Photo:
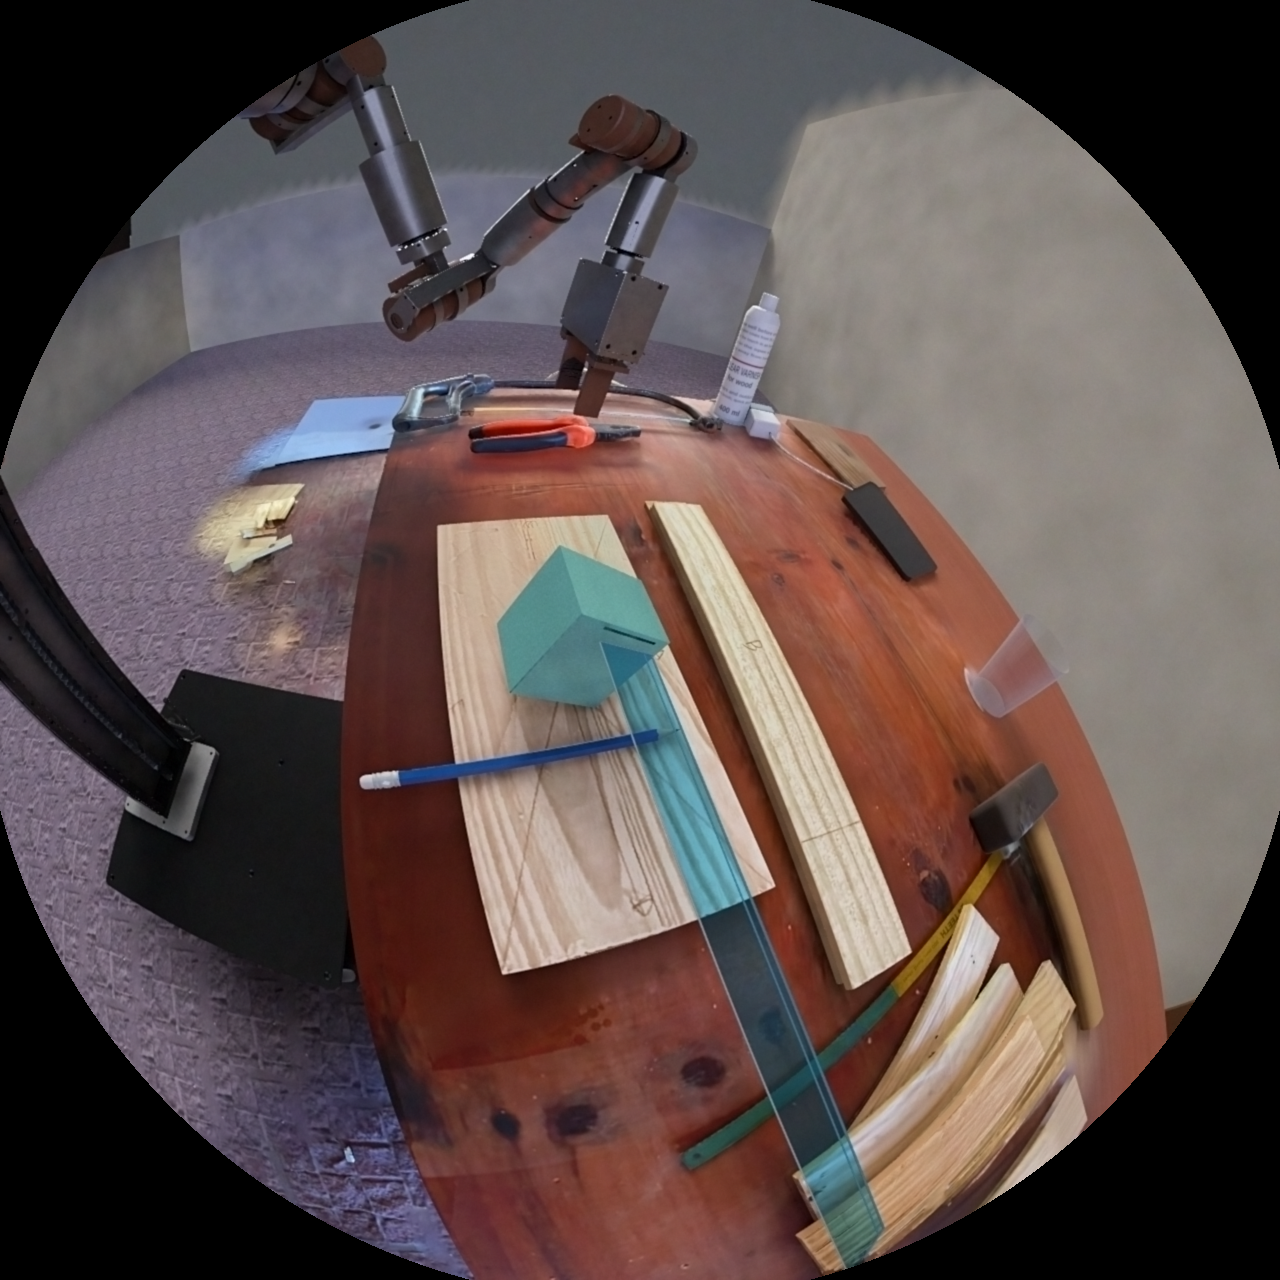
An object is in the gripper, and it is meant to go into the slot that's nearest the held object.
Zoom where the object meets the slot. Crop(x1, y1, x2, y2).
crop(430, 570, 790, 930)
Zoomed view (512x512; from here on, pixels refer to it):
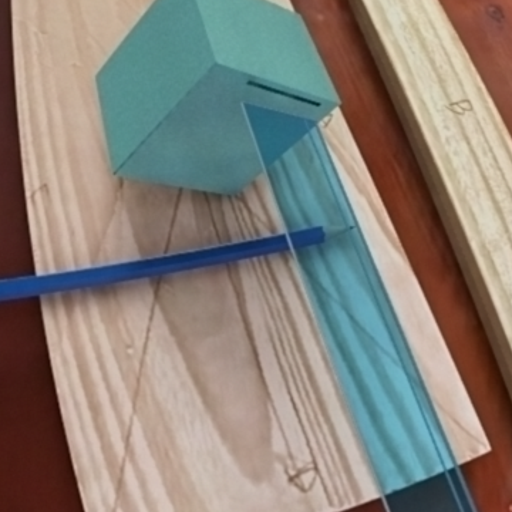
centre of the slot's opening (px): x=285, y=94
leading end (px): x=279, y=111
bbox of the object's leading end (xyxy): [240, 101, 315, 120]
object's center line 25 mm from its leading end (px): x=304, y=174
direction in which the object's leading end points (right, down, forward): [-0.31, -0.77, 0.56]
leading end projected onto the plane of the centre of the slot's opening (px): x=276, y=102
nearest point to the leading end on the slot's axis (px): x=289, y=103

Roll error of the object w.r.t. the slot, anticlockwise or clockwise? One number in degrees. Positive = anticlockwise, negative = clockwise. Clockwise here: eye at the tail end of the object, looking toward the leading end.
2

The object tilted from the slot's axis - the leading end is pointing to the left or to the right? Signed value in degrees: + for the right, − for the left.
0

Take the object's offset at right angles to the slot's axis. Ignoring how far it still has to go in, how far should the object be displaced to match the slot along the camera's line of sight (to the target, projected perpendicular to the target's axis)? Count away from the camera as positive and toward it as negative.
-2.3 mm

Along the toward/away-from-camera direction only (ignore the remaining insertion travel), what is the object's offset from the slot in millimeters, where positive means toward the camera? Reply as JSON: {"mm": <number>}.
{"mm": -2.3}
